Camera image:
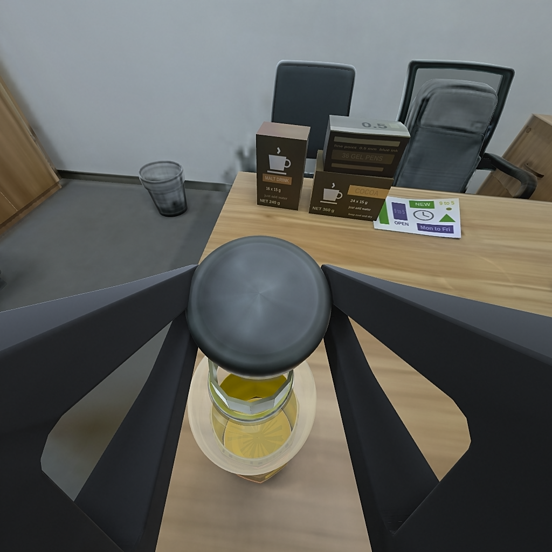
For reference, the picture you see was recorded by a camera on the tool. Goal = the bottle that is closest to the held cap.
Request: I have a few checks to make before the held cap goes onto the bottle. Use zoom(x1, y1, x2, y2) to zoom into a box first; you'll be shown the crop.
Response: zoom(90, 160, 360, 430)
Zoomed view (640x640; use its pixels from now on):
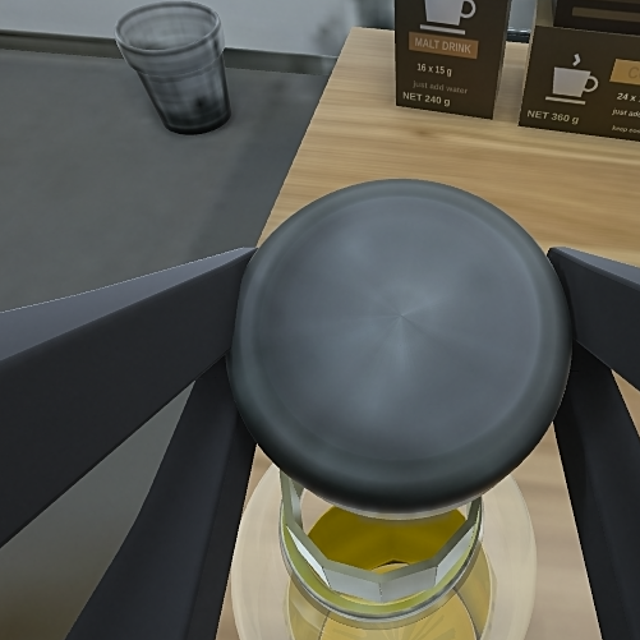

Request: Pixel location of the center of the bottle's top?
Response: (383, 469)

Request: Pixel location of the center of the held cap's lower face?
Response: (402, 360)

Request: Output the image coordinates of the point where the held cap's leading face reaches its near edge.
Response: (412, 519)

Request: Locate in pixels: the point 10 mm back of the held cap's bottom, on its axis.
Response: (402, 338)

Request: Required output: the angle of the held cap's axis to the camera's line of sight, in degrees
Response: 16

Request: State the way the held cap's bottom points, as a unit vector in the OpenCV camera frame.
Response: [-0.05, 0.42, 0.91]

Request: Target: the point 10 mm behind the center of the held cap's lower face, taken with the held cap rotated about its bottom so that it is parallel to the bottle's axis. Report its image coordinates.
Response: (402, 319)

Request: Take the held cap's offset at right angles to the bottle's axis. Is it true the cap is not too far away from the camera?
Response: No

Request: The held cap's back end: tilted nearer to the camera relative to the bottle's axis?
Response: yes
